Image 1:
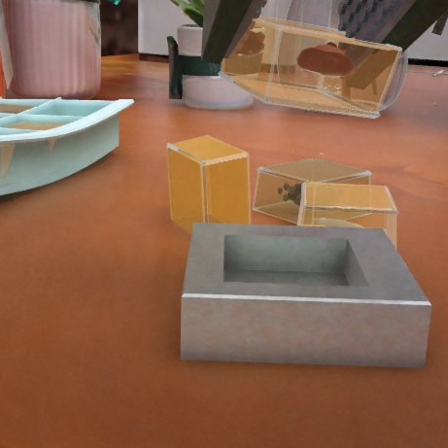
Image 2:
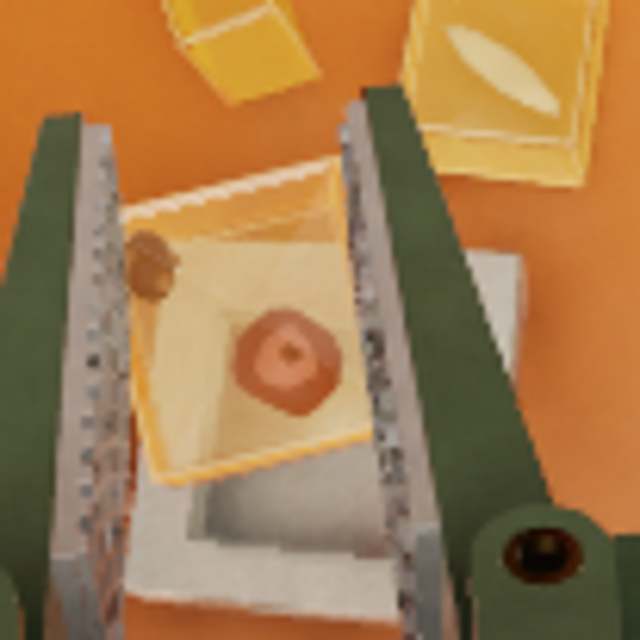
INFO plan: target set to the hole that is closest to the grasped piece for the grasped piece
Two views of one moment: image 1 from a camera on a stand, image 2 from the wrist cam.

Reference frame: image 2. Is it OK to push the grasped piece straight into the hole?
Not yet. Swing the grasped piece's tail end 9° left, pivoting on its leading end. Roll it 20° clockwise, as seen from its tail end. Shift the grasped piece 0.004 m down in the image. Then guide it straight in.
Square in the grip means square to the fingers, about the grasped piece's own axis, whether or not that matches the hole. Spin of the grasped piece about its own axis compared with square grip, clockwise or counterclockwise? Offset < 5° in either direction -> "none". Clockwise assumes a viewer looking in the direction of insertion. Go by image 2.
Counterclockwise
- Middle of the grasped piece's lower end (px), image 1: [294, 97]
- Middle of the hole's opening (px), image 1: [290, 258]
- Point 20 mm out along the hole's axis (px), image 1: [295, 176]
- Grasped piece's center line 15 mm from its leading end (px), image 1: [309, 31]
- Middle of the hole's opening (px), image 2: [311, 431]
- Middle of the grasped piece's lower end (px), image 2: [253, 344]
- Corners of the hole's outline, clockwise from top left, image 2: [215, 307], [435, 320], [412, 560], [185, 540]
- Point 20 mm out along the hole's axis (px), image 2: [284, 403]
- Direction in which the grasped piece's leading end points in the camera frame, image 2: [0.04, 0.40, 0.92]
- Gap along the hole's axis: 0.037 m
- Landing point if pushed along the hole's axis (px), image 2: [307, 405]
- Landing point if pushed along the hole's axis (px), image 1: [285, 253]
